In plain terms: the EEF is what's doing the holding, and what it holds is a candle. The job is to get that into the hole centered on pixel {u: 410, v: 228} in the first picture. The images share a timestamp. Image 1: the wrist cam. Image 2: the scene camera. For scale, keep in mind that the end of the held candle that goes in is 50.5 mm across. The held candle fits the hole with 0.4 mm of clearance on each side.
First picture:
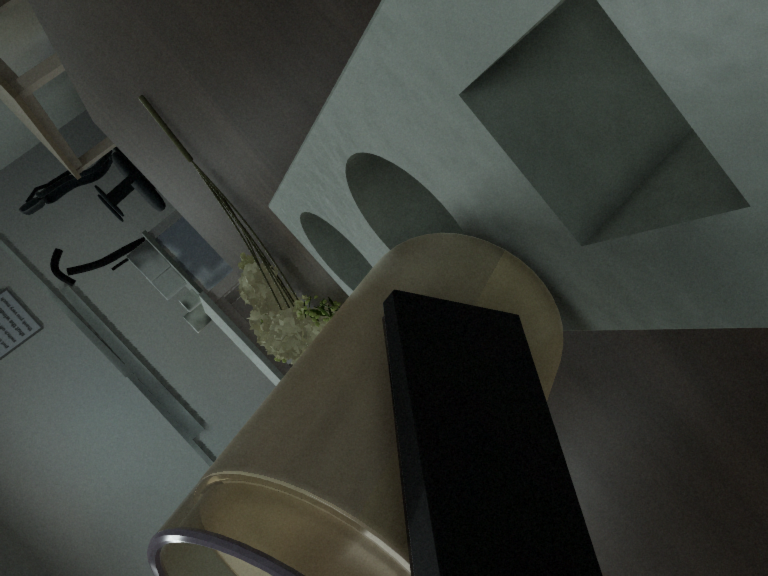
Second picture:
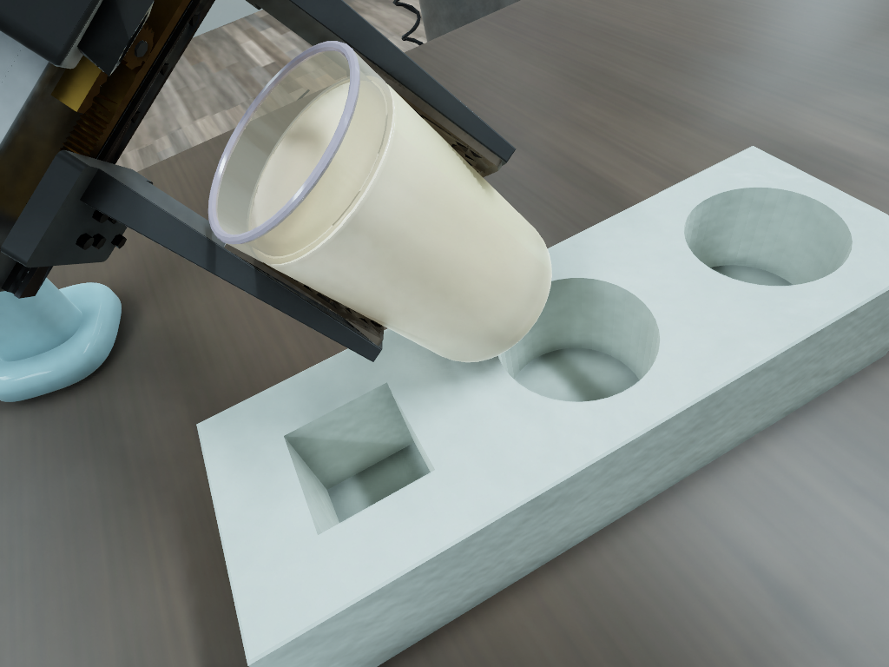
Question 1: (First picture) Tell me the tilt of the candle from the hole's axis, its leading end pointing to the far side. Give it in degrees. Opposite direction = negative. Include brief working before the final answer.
If it were straight, the candle would be seen about 71° from end-on
It's seen about 43° from end-on
Its back end leans 71 - 43 = 28° to the near side, so its leading end points to the far side
Final answer: 28
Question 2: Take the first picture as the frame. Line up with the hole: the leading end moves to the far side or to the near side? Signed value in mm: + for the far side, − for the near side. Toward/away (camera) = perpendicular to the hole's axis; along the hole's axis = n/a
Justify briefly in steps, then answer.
The first picture: leading end at x=463, y=315, hole at x=410, y=228
The second picture: leading end at x=485, y=292, hole at x=574, y=334
Let g be the gap along the axis, d the offset away from the first picture's camera, and s the offset downward in the first picture
s ≈ 26.3 mm
In the first picture it looks 5.2 mm out along the axis: 0.93 g + 0.36 d - 0.03 s = 5.2
In the second picture it looks -28.2 mm across the axis (right is positive): 0.7 d - 0.72 s = -28.2
Solving: g = 11.6 mm, d = -13.2 mm
Final answer: 13.2
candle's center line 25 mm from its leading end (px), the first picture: x=425, y=383
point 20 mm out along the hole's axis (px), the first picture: x=360, y=276
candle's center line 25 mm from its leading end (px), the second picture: x=438, y=257
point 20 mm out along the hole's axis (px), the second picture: x=574, y=291
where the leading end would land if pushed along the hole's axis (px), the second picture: x=490, y=315
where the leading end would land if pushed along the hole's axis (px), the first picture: x=493, y=284
